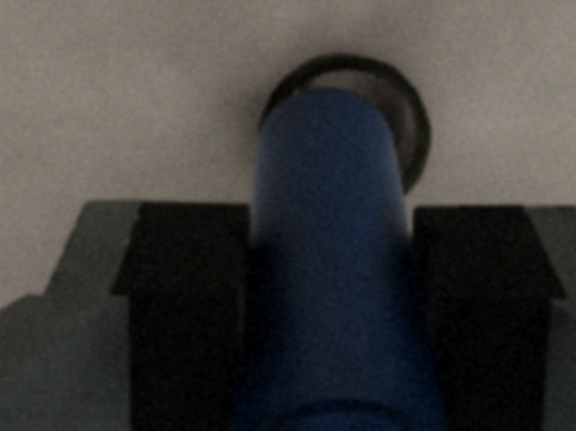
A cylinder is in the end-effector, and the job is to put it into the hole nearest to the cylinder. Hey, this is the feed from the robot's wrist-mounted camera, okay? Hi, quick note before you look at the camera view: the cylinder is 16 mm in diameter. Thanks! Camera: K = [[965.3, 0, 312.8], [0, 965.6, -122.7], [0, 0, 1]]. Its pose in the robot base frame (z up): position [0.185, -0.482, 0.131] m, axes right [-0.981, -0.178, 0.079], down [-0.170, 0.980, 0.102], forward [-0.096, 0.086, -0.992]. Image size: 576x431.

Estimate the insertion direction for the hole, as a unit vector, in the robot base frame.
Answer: [0.00, 0.00, -1.00]
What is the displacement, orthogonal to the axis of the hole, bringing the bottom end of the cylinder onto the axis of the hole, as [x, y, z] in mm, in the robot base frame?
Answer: [-3.4, 1.1, 0.0]
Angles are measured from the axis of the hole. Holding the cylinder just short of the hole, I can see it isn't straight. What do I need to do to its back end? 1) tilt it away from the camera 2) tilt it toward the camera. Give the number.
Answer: 2
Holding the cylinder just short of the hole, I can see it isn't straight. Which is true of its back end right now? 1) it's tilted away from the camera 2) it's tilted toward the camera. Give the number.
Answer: 1
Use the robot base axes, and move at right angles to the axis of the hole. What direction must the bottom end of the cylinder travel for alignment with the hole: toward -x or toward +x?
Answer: -x
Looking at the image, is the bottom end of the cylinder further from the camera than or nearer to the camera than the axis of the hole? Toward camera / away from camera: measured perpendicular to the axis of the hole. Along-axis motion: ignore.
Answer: Nearer
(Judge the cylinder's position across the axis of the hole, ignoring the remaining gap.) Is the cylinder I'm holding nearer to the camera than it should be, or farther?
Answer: It's nearer than it should be.
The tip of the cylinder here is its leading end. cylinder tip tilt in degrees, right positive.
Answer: 5
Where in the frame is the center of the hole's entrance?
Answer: (345, 140)
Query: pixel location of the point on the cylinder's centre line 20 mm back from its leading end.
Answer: (329, 250)
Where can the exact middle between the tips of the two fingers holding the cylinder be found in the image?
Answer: (329, 266)
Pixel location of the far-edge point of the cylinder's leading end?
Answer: (341, 207)
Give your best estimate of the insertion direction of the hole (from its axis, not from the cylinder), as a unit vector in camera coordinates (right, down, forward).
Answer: [-0.08, -0.10, 0.99]
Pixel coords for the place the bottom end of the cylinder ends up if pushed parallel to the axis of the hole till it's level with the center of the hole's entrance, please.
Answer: (319, 127)
